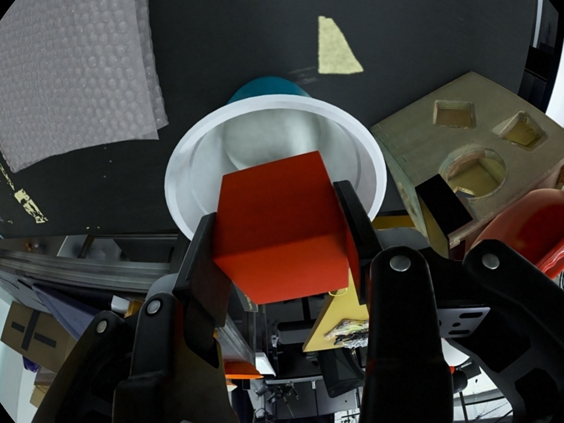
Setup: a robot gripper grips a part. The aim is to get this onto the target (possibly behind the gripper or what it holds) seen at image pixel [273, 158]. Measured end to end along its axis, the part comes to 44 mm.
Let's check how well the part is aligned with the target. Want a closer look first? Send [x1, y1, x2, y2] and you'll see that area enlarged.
[160, 60, 390, 290]
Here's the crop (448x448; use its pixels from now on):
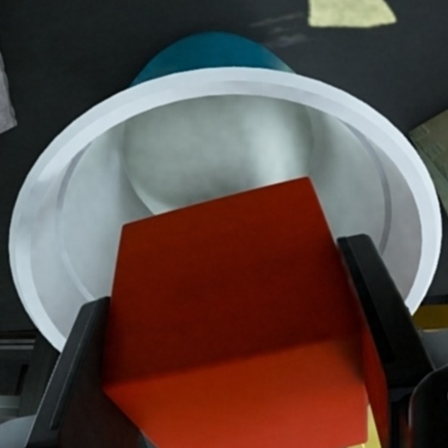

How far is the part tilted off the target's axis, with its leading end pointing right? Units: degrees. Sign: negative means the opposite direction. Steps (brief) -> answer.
Leading end at (236, 266)
30 mm back along its center line: (248, 365)
If it were straight, that would be at (247, 363)
The difference has a component of 1.3 px right
At about 4.84 px/mm, that's 1.3 / 4.84 = 0.3 mm
Its back end leans asin(0.3 / 30) = 1° that way, so its leading end points left
Answer: -1

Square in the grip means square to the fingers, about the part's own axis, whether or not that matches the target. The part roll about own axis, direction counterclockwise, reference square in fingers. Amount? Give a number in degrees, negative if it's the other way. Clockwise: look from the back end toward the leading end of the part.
-1

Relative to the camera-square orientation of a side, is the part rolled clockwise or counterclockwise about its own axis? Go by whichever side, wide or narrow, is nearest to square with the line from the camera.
Counterclockwise

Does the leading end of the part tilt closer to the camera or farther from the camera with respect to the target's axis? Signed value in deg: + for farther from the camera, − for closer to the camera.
-1

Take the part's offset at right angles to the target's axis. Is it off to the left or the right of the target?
right

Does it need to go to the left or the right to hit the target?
left

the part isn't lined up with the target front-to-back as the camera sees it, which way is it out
back, away from the camera

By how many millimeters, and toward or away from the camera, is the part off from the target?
4.2 mm away from the camera.
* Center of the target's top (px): (221, 192)
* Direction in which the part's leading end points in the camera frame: [-0.08, -0.72, 0.69]
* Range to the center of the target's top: 13.6 cm
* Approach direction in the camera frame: [-0.07, -0.71, 0.70]

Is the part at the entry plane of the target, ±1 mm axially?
No
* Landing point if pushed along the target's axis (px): (229, 203)
